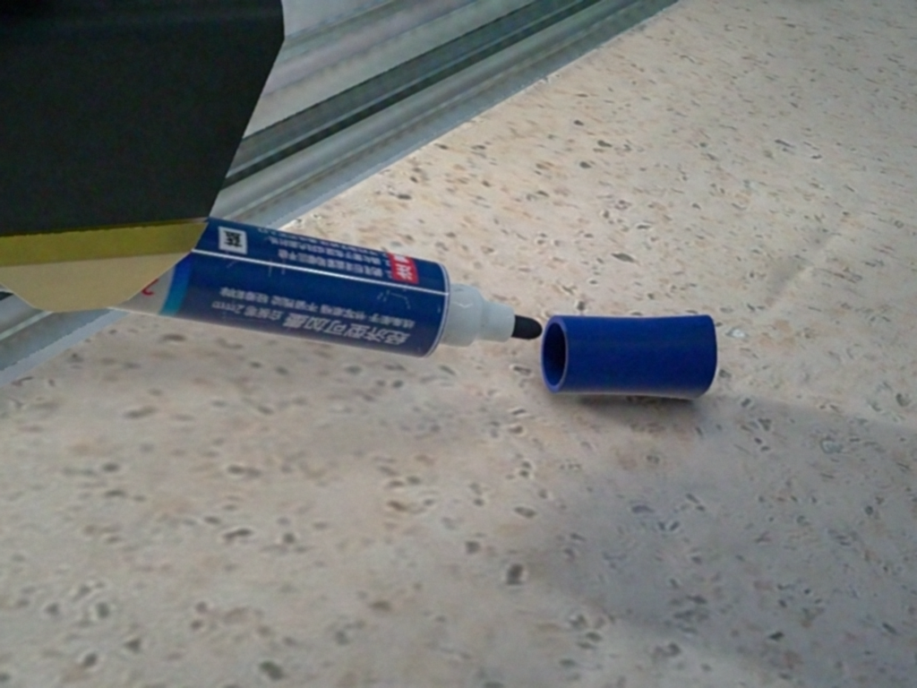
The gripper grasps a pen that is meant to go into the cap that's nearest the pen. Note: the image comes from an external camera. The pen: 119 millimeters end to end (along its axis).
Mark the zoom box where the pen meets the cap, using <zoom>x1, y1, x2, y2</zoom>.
<zoom>370, 260, 590, 480</zoom>
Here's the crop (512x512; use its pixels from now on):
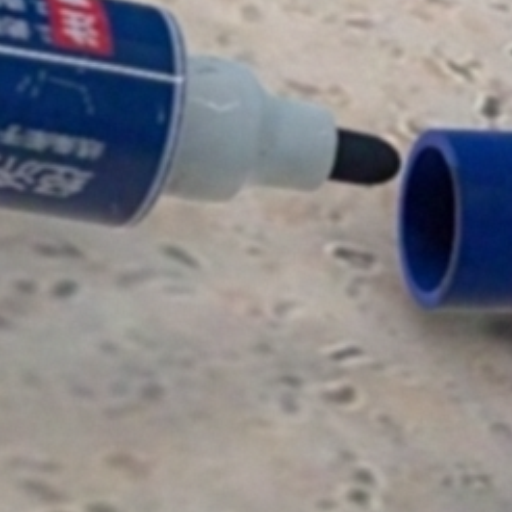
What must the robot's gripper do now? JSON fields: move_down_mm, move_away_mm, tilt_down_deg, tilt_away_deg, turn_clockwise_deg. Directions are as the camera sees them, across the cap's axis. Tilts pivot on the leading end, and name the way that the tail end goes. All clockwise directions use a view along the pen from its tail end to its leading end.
{"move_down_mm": 4.4, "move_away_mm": 2.5, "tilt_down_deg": 8, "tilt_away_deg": 6, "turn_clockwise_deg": 0}
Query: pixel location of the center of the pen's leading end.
(400, 166)
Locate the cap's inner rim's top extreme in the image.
(430, 145)
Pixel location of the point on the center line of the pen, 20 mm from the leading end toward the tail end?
(183, 126)
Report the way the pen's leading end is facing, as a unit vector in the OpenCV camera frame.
[0.91, 0.16, 0.39]
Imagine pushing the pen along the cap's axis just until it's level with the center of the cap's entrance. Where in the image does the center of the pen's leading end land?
(440, 167)
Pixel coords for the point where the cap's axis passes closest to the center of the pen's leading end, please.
(388, 218)
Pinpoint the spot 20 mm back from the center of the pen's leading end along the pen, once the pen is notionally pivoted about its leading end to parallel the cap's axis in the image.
(172, 159)
